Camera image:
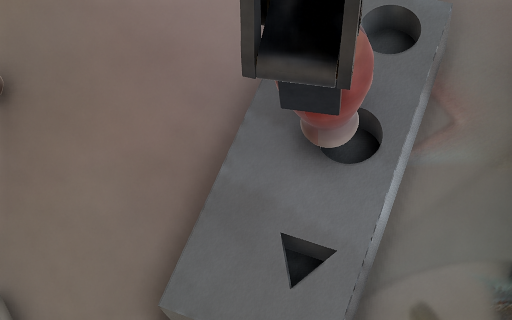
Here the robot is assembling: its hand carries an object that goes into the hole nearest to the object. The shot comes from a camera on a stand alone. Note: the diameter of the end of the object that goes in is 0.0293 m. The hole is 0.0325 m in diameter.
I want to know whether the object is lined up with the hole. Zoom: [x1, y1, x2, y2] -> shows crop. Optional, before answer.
[260, 50, 420, 210]
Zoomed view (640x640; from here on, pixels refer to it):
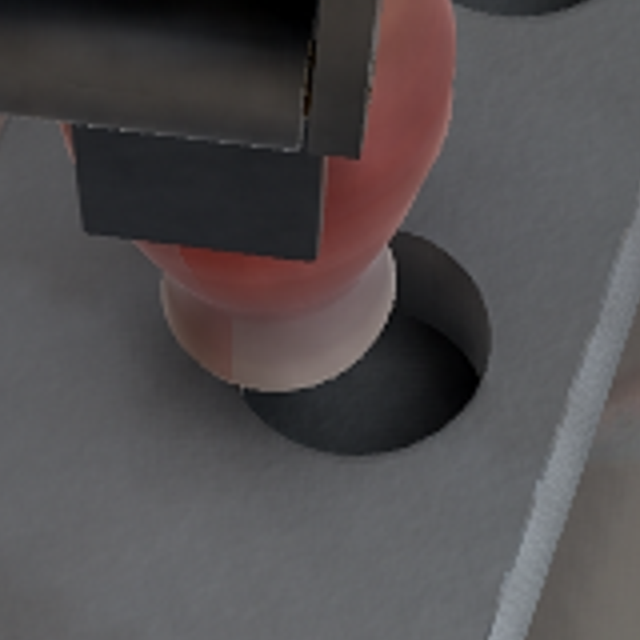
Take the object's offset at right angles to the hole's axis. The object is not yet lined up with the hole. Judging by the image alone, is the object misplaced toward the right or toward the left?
Toward the left
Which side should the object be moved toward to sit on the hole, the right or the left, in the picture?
right
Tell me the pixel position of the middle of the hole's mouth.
(358,337)
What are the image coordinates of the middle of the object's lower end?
(279,296)
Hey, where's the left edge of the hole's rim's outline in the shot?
(225,347)
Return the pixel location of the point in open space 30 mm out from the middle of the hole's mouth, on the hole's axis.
(351,206)
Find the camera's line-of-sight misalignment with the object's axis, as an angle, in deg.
31°
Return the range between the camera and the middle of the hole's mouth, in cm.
34.7 cm
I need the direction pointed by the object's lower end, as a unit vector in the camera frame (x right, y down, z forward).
[0.15, 0.47, 0.87]
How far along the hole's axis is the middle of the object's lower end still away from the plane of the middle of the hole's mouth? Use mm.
10 mm
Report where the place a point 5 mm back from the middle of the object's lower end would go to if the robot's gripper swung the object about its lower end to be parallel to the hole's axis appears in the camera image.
(277,275)
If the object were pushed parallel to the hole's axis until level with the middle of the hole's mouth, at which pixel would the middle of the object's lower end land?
(283,339)
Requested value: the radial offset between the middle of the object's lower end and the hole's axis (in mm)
9 mm
